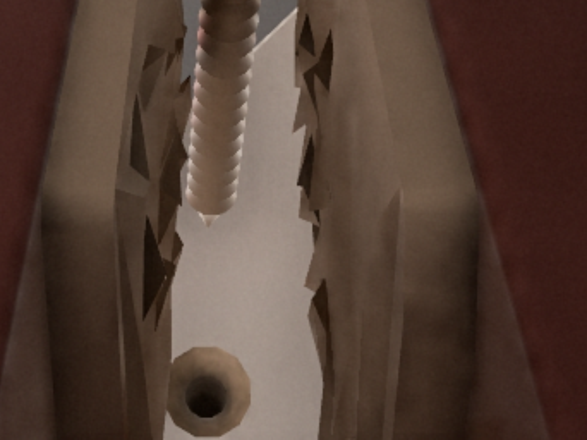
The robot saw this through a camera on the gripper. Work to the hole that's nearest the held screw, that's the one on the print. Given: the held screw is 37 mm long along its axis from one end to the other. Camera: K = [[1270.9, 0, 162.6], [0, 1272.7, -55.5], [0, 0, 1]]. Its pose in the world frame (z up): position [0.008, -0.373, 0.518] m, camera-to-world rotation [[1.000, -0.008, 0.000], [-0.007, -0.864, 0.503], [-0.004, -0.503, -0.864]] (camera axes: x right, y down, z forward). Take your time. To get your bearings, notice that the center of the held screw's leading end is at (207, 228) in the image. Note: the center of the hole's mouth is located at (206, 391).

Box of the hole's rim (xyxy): [169, 353, 243, 430]
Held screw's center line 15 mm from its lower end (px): (219, 111)
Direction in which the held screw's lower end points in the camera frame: [-0.02, 0.67, 0.74]
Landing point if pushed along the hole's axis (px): (200, 306)
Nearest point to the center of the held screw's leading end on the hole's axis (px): (215, 327)
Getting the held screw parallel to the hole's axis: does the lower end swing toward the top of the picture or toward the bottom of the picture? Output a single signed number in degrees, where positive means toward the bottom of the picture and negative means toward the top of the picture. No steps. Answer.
-12
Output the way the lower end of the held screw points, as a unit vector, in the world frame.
[-0.03, -0.21, -0.98]
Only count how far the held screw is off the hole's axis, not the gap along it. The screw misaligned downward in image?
No
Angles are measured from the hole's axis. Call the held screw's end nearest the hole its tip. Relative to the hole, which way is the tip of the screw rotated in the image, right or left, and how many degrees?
Left, 2 degrees
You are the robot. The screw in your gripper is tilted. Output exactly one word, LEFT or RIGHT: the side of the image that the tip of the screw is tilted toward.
LEFT
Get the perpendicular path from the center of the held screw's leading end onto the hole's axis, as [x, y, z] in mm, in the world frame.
[0.3, -7.2, 0.0]
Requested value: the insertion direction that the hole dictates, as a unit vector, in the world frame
[0.00, 0.00, -1.00]
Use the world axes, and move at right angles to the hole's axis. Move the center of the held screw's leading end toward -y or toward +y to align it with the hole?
-y
